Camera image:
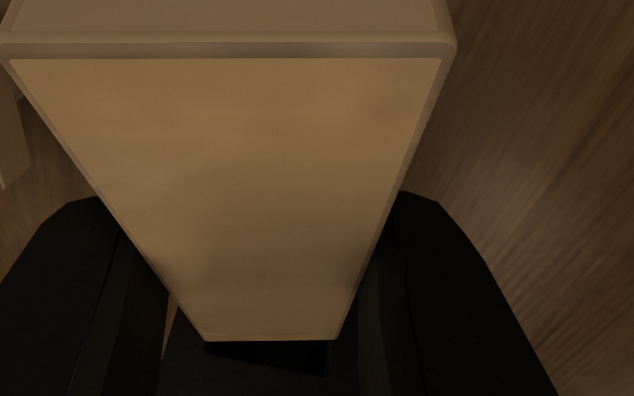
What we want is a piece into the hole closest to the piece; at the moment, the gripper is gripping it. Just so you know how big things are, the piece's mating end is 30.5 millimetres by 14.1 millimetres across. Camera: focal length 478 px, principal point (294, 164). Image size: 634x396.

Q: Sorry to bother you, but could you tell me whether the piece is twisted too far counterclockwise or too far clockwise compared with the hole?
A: Counterclockwise
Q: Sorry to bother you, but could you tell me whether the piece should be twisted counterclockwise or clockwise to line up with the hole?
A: Clockwise
